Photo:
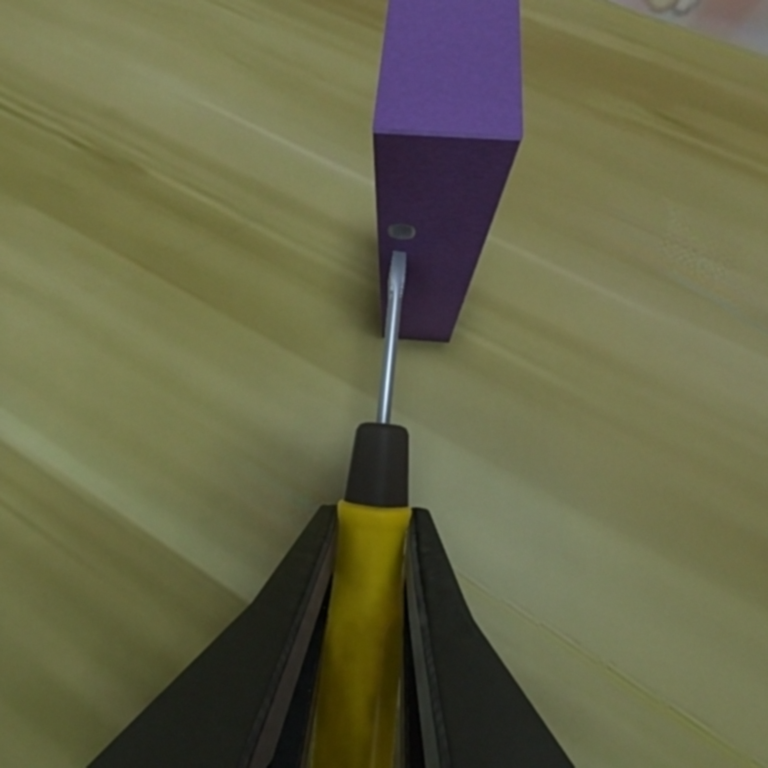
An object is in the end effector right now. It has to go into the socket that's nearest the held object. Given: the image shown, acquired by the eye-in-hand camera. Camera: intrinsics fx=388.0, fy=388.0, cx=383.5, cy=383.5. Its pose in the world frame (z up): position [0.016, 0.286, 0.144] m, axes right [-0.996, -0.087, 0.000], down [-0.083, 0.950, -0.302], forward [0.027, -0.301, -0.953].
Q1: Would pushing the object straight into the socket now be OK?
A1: No. Swing the object's rear end 8° closer to the camera, pivoting on its leading end. Shift the object 7.2 mm closer to the camera. Then push it straight in.

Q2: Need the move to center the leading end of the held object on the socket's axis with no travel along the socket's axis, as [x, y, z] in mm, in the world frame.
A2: [-0.2, 0.0, 7.2]

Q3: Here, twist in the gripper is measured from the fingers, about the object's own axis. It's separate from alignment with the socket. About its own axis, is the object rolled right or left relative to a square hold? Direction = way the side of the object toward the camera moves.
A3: right

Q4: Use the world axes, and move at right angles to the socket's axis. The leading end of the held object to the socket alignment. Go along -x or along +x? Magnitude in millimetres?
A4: 0.2 mm -x
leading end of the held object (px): (399, 252)
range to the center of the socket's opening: 10.3 cm
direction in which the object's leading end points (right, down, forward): [0.10, -0.98, 0.16]

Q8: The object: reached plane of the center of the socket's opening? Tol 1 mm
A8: yes
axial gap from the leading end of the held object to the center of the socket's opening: 0.7 mm
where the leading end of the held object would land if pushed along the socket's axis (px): (399, 250)
